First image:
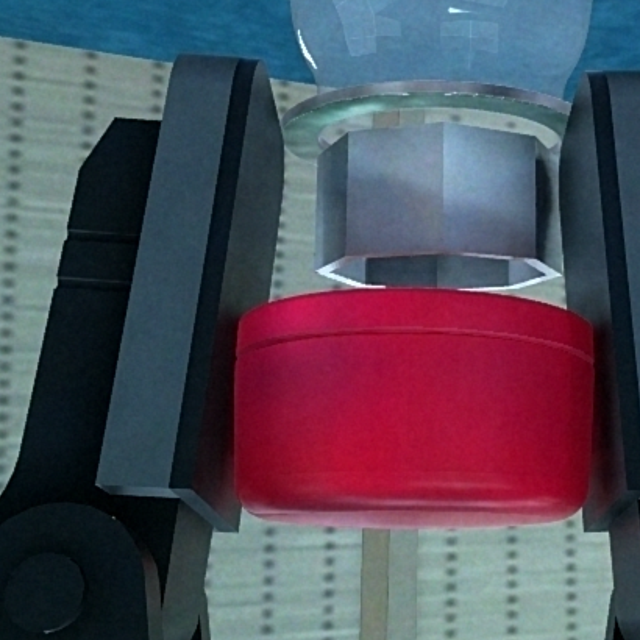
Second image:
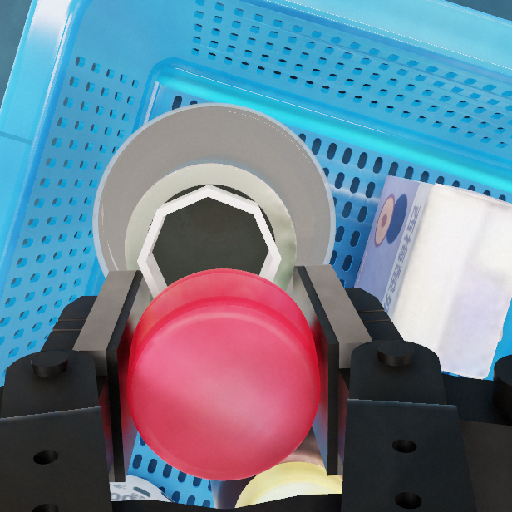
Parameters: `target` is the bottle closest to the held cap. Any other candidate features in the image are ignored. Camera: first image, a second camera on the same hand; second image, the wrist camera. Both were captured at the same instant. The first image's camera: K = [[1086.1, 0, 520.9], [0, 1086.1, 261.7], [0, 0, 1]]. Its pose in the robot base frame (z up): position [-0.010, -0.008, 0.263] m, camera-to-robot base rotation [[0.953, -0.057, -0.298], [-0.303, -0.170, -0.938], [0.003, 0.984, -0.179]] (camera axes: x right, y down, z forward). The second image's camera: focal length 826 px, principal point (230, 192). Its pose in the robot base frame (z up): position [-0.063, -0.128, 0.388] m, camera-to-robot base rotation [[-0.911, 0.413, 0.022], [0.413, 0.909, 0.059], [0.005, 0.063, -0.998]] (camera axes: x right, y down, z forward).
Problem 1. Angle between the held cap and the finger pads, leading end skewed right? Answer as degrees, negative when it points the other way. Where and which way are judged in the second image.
0

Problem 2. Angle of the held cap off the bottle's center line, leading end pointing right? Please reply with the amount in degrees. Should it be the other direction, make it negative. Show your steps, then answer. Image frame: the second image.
Leading end at (222, 356)
10 mm back along its center line: (223, 380)
If it were straight, that would be at (222, 373)
The difference has a component of 1.0 px right
At about 6.43 px/mm, that's 1.0 / 6.43 = 0.2 mm
Its back end leans asin(0.2 / 10) = 1° that way, so its leading end points left
Final answer: -1

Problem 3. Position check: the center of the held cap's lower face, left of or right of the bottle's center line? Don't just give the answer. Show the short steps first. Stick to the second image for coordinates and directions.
Leading end at (222, 356), bottle at (209, 260)
Gap along the axis ≈ 7.8 mm
Pushed straight on, it lands at (223, 345)
Its miss has a component of 13.9 px right
Scale that way ≈ 5.67 px/mm
Offset = 13.9 / 5.67 = 2.5 mm
Final answer: Right

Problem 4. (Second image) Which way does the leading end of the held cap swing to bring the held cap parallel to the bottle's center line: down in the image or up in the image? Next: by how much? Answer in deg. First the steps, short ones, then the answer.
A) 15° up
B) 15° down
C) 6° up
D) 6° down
Leading end at (222, 356)
10 mm back along its center line: (223, 380)
If it were straight, that would be at (222, 373)
The difference has a component of 6.7 px down in the image
At about 6.32 px/mm, that's 6.7 / 6.32 = 1.1 mm
Its back end leans asin(1.1 / 10) = 6° that way, so its leading end points up in the image
Final answer: D

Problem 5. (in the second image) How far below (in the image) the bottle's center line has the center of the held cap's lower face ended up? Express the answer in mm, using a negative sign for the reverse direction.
15.2

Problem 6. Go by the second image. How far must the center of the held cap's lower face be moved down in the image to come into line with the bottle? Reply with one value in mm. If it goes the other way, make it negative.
-15.2
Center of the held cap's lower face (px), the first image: (418, 331)
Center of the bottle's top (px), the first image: (439, 273)
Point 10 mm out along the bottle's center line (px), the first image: (438, 371)
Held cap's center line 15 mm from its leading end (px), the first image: (413, 507)
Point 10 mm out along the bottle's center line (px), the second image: (207, 268)
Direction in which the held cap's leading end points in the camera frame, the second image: [-0.02, -0.17, 0.99]
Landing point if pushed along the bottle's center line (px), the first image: (419, 244)

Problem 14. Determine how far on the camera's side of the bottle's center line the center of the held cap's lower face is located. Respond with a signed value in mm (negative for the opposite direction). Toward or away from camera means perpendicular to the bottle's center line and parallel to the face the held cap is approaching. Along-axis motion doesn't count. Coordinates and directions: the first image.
15.3

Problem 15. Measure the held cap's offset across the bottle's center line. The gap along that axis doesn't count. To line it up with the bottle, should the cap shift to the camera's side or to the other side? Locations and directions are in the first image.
the other side
